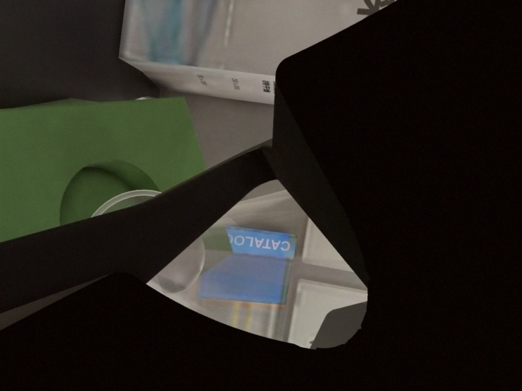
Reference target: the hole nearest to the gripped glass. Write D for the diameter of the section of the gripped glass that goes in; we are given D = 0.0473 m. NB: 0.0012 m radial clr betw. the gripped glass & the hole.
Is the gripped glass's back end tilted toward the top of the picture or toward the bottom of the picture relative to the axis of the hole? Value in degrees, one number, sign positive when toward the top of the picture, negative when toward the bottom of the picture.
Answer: -5

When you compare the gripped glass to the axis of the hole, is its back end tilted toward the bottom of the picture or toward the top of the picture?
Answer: down

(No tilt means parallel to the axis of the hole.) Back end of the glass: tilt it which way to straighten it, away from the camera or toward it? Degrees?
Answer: Away from the camera, 22°

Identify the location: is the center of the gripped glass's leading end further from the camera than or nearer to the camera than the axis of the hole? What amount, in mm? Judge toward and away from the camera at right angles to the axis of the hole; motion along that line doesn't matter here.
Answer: further, 0.7 mm
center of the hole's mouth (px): (121, 219)
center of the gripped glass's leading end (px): (144, 251)
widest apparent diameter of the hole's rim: 126 px
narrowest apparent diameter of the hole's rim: 107 px
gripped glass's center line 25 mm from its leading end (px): (169, 255)
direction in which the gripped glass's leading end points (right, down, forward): [-0.58, 0.06, 0.81]
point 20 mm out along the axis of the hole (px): (155, 212)
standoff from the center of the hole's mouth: 9.8 mm
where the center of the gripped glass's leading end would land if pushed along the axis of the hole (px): (128, 253)
